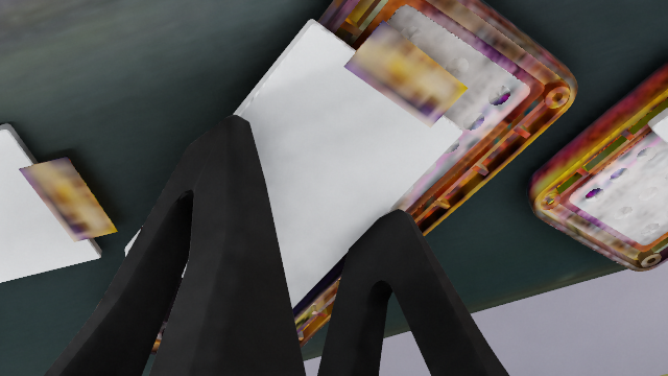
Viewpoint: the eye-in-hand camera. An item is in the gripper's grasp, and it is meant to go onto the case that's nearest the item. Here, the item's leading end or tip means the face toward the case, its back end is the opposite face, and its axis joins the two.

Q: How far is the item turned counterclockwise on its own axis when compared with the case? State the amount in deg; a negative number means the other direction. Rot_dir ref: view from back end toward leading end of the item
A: -7
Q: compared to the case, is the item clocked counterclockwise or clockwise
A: clockwise
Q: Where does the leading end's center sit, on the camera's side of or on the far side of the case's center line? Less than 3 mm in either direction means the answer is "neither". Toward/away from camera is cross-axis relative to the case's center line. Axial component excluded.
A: Camera's side
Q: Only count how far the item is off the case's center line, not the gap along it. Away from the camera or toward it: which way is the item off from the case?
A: toward
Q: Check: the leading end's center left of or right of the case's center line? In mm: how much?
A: 2 mm left
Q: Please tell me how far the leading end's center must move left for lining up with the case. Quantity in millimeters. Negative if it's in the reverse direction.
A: -2
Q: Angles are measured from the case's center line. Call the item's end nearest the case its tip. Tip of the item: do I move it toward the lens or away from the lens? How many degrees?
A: Toward the lens, 5°
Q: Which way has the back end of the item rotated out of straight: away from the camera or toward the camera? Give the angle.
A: Toward the camera, 5°
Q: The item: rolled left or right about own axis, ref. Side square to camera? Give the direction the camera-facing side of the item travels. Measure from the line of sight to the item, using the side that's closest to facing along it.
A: Left
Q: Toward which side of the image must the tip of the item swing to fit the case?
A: Right
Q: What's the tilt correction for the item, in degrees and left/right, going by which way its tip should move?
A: 9° right
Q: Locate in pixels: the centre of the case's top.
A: (308, 225)
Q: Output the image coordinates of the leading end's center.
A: (294, 186)
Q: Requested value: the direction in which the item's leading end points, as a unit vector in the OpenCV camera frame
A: [-0.28, -0.60, 0.75]
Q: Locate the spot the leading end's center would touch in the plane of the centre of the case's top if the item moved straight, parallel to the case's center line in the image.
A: (291, 163)
